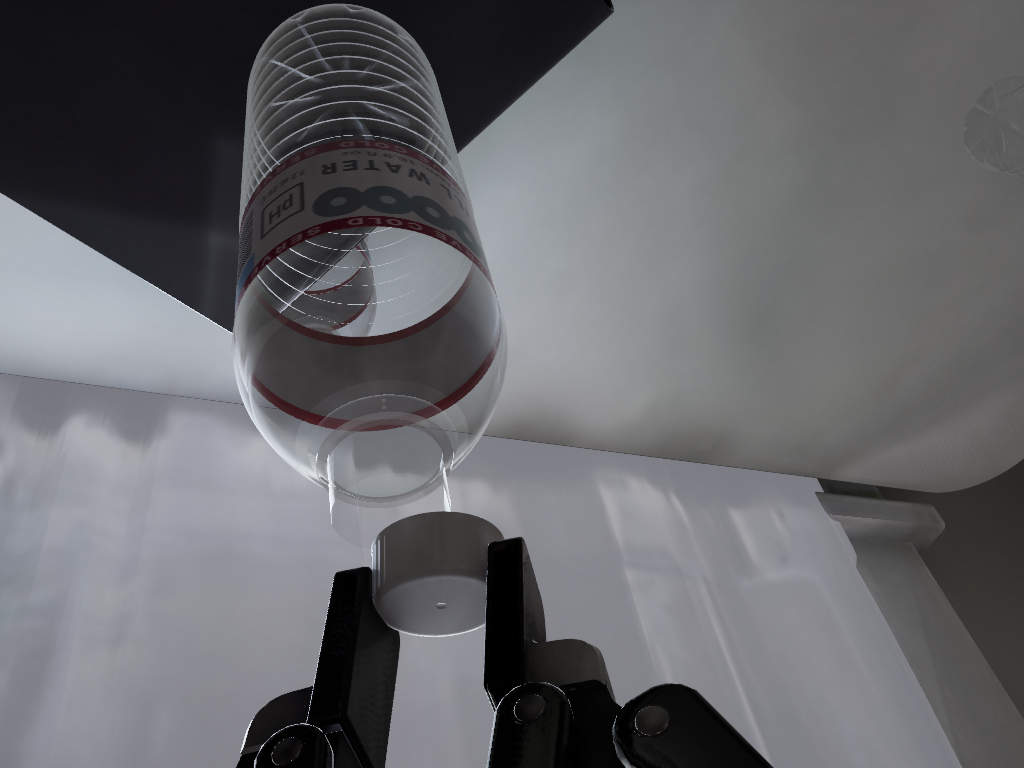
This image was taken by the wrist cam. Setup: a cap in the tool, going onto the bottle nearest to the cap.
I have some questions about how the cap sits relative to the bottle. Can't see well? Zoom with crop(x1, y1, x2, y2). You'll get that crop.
crop(260, 340, 600, 680)
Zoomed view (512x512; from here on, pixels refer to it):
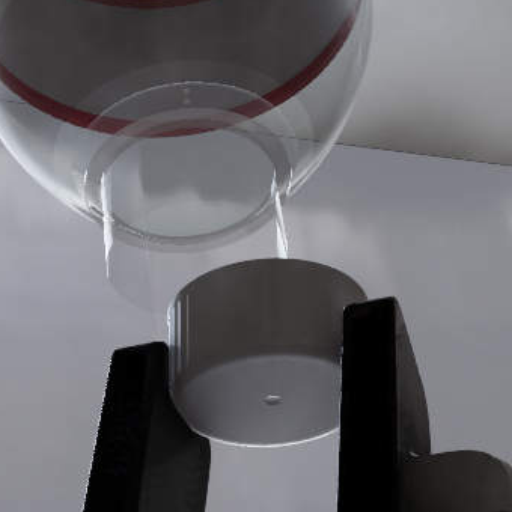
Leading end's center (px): (269, 316)
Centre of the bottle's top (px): (189, 189)
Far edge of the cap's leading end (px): (274, 367)
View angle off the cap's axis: 57.7°
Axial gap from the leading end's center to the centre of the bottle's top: 15.6 mm
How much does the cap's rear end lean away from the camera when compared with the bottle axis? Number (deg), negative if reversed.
4.6
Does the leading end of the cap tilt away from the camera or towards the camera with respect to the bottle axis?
Towards
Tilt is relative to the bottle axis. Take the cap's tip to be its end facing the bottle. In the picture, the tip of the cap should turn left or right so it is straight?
left
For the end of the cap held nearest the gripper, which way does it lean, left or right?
left
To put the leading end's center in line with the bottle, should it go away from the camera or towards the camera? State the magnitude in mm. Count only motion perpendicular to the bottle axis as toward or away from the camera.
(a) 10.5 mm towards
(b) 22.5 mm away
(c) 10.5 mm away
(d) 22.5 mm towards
a
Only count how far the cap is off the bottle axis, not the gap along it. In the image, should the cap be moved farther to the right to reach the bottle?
No
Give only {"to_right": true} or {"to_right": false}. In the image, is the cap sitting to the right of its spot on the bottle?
{"to_right": true}
